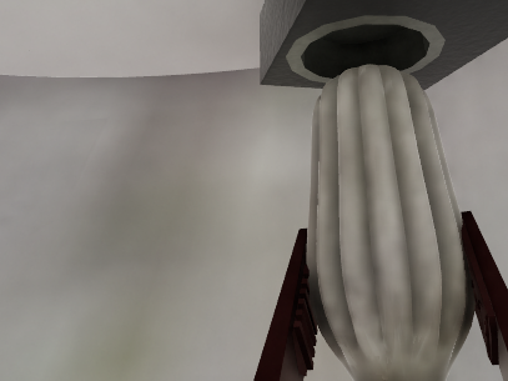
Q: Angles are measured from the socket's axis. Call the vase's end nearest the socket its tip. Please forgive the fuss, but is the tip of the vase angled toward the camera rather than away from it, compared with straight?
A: No

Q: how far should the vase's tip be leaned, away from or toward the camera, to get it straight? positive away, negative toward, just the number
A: -19°

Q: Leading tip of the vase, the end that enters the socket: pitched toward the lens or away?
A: Away

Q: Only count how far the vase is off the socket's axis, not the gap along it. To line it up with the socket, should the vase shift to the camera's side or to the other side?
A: the camera's side

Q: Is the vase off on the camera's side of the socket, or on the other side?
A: the other side
